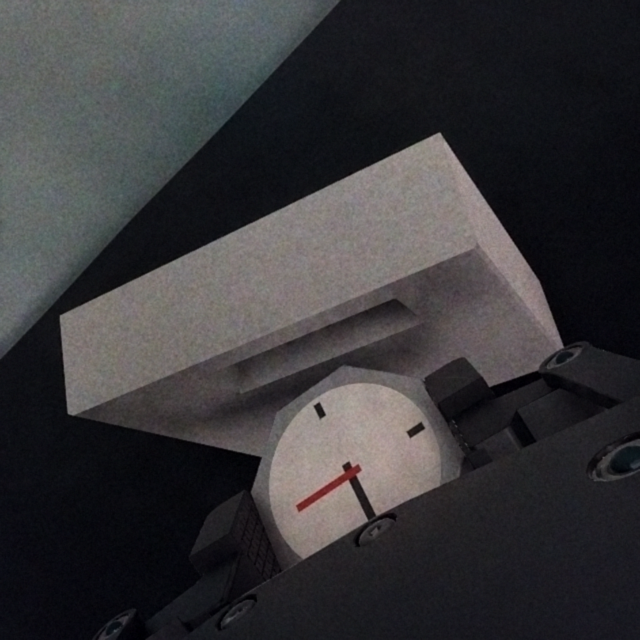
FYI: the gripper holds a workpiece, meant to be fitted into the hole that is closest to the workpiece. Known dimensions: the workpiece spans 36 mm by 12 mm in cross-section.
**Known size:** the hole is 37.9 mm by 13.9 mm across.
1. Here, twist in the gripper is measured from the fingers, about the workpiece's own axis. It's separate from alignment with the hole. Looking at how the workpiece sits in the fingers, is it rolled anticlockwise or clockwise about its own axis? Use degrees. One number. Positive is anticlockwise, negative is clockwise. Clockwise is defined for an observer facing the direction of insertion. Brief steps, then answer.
Across its leading end, its midline runs from (285, 425) to (363, 370)
Square in the fingers, that would run from (283, 423) to (365, 372)
So it's rolled about 6° anticlockwise
Final answer: 6

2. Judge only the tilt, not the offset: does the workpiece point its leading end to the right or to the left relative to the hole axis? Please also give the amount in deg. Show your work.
Leading end at (324, 398)
20 mm back along its center line: (370, 491)
If it were straight, that would be at (348, 506)
The difference has a component of 24.3 px to the right
At about 5.86 px/mm, that's 24.3 / 5.86 = 4.1 mm
Its back end leans asin(4.1 / 20) = 12° that way, so its leading end points to the left
Final answer: Left, 12 degrees

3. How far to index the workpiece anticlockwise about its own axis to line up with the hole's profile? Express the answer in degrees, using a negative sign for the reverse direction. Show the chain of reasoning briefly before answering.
Across its leading end, its midline runs from (285, 425) to (363, 370)
Matched to the hole, that would run from (286, 425) to (363, 370)
So it's rolled about 2° clockwise
Final answer: 2

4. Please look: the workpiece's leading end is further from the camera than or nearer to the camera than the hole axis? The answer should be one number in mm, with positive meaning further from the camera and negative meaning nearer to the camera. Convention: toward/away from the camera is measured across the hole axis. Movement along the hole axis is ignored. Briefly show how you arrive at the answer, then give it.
Leading end at (324, 398), hole at (310, 350)
Gap along the axis ≈ 5.1 mm
Pushed straight in, it lands at (318, 372)
Its miss has a component of 23.2 px further from the camera
Scale that way ≈ 1.94 px/mm
Offset = 23.2 / 1.94 = 12.0 mm
Final answer: 12.0

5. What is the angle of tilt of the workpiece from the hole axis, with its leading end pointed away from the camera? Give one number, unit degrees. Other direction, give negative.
13

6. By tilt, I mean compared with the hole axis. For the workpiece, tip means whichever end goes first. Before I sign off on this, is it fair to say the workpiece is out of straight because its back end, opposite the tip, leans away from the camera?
No

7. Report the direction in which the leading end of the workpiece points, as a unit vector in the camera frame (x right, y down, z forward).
[-0.39, -0.72, 0.57]

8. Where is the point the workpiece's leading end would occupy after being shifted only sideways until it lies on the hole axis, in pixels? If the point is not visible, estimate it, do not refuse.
(316, 378)
